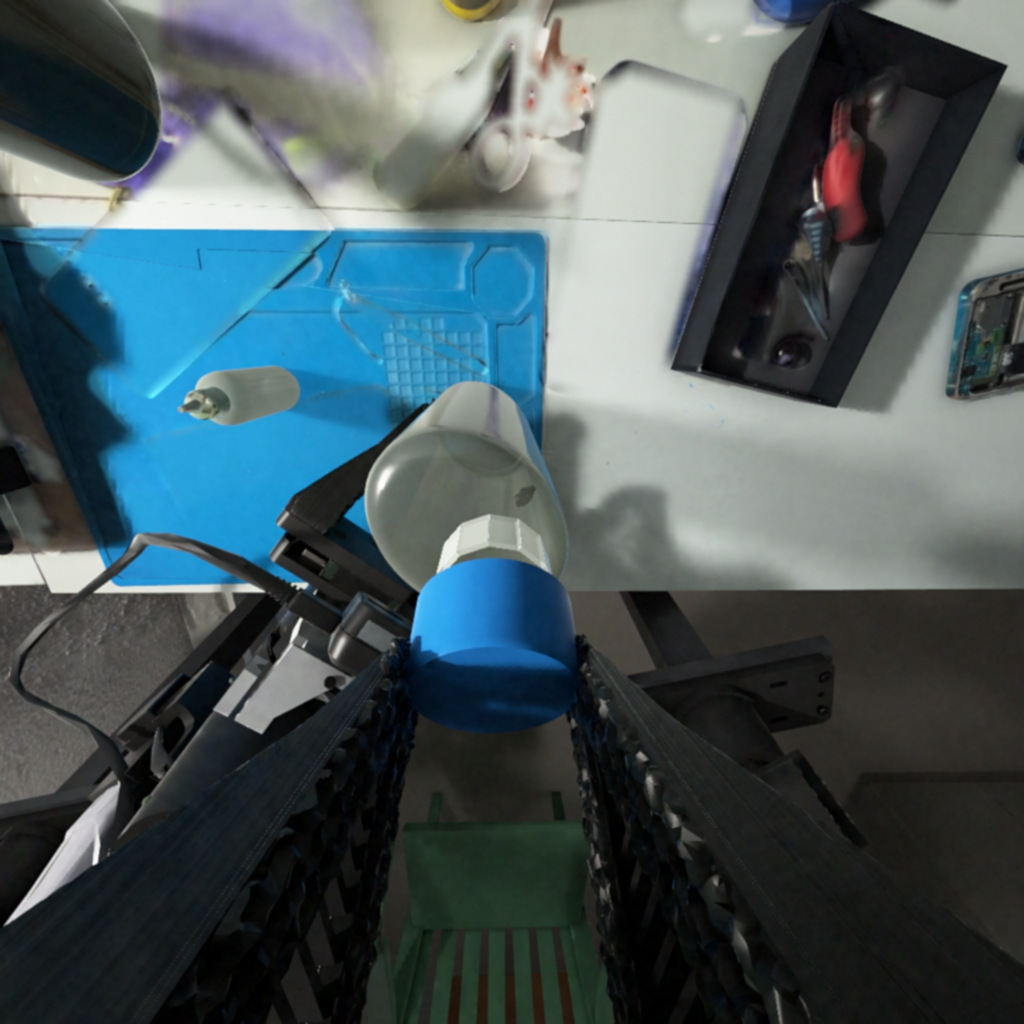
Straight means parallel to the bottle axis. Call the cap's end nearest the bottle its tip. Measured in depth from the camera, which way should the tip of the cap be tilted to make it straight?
Away from the camera
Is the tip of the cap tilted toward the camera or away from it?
toward
